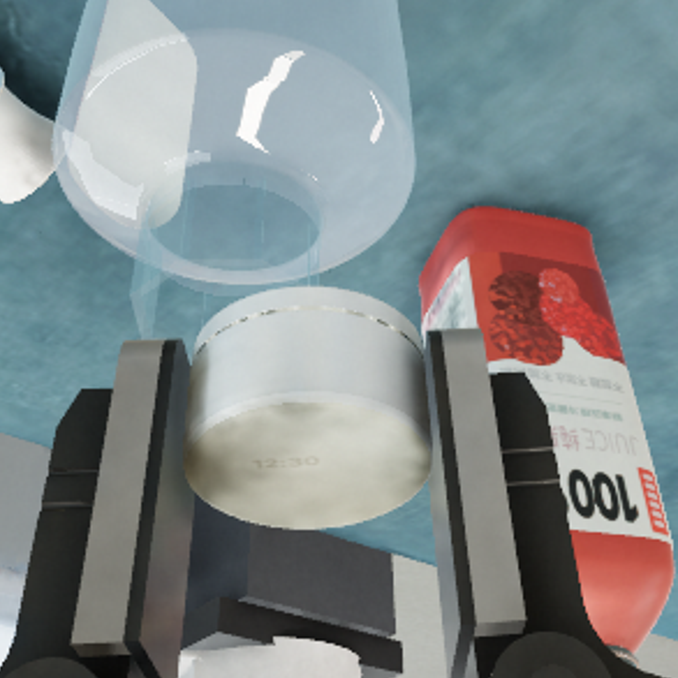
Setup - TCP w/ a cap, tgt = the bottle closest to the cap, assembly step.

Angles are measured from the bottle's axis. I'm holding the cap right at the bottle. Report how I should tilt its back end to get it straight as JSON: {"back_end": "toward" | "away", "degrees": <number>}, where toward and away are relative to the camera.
{"back_end": "away", "degrees": 3}

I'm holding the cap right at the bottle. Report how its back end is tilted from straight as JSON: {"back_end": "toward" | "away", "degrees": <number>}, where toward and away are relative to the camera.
{"back_end": "toward", "degrees": 3}

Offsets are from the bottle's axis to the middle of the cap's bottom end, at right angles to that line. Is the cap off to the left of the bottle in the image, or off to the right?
It's off to the right.

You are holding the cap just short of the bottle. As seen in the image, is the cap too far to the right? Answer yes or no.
Yes

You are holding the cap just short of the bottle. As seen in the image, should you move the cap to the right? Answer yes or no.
No

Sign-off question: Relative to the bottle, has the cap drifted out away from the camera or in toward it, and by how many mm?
Out away from the camera, 3.6 mm

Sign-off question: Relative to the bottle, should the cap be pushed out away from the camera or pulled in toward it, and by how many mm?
In toward the camera, 3.6 mm
